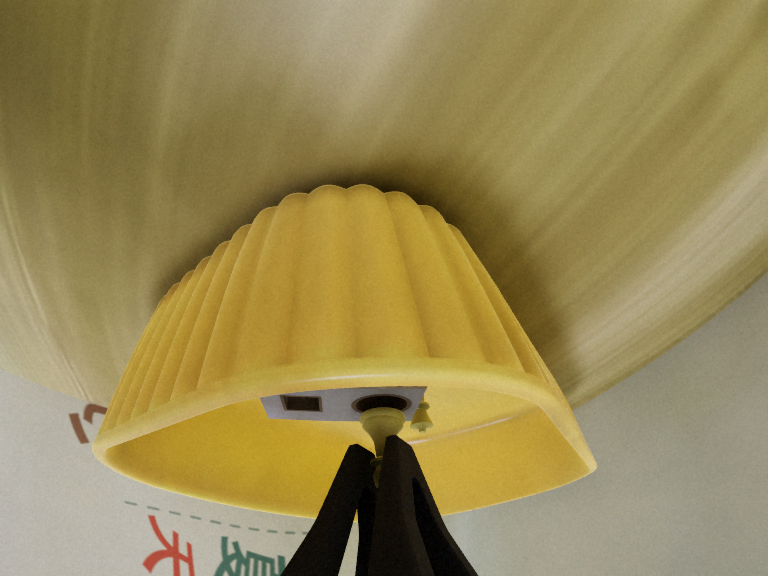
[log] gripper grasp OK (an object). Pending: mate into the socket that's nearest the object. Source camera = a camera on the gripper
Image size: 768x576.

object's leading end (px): (382, 416)
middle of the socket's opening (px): (381, 405)
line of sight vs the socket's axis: 68°
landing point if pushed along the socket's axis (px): (382, 409)

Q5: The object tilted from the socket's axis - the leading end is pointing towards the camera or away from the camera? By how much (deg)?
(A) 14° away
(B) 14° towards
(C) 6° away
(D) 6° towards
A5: C

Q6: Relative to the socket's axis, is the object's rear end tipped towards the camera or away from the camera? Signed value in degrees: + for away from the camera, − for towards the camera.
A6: -6

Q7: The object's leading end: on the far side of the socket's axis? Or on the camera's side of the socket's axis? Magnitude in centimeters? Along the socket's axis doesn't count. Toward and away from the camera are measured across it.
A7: 0.4 cm to the far side

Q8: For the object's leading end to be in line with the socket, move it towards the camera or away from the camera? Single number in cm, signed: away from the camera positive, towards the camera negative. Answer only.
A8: -0.4
